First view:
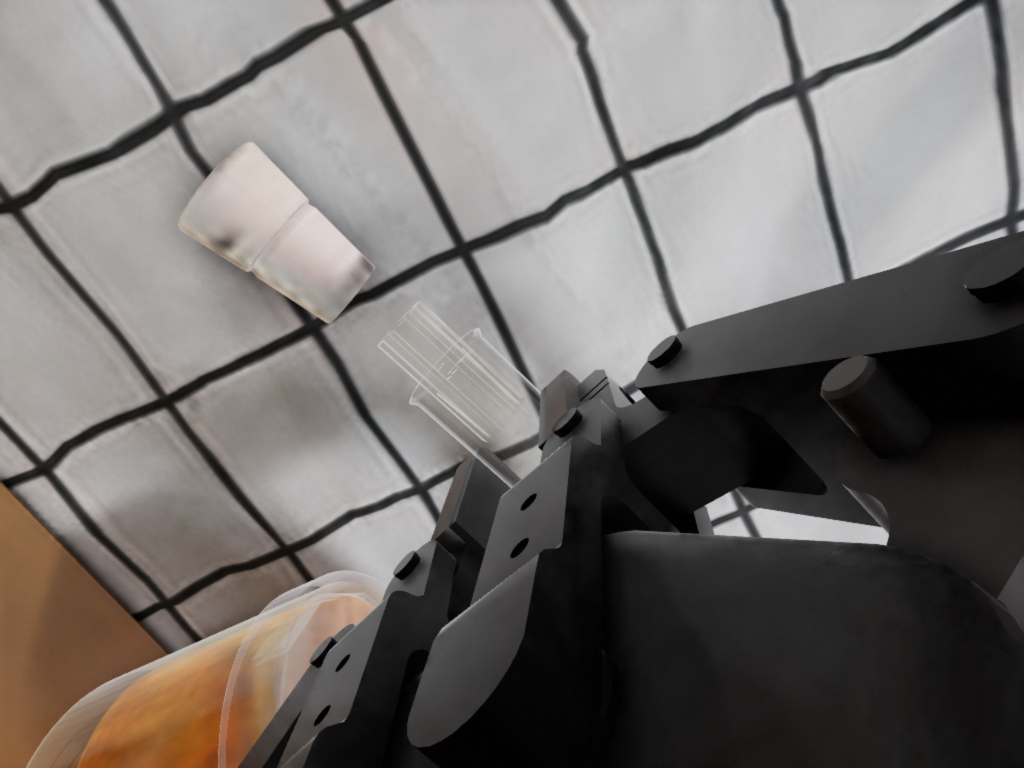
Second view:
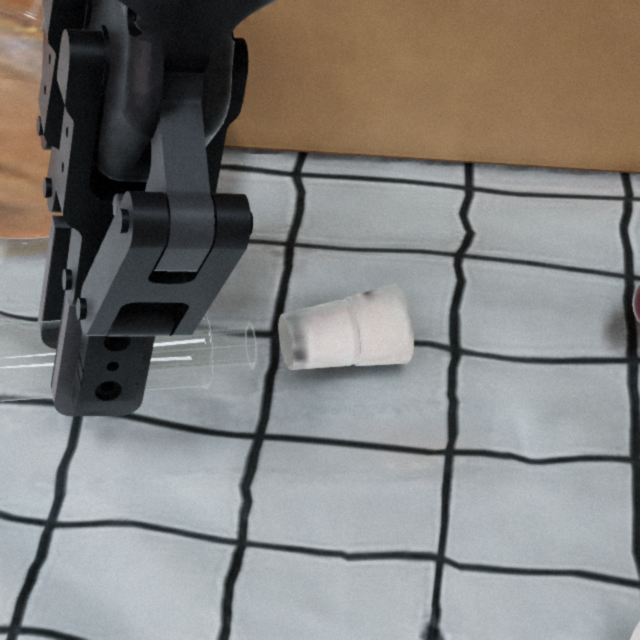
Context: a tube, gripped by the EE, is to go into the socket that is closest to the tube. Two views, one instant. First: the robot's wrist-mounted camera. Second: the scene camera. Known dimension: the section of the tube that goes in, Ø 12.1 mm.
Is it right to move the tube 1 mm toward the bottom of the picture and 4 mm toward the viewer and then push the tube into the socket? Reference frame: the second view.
Not yet. That move goes the wrong way. Swing the tube's rear end 5 deg toward the bottom of the picture, pivoting on its leading end. Move the tube 1 mm toward the bottom of the picture and 4 mm away from the viewer. Then push it straight in.
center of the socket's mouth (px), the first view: (352,296)
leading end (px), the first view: (398,323)
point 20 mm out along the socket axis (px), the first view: (429,358)
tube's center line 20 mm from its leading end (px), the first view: (471,389)
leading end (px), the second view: (250,345)
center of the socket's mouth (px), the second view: (285,342)
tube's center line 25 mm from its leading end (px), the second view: (155,351)
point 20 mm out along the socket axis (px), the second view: (210,353)
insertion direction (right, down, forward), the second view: [0.96, -0.15, 0.24]
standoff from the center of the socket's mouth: 10 mm
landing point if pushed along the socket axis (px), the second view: (288,339)
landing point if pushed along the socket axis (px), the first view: (358,290)
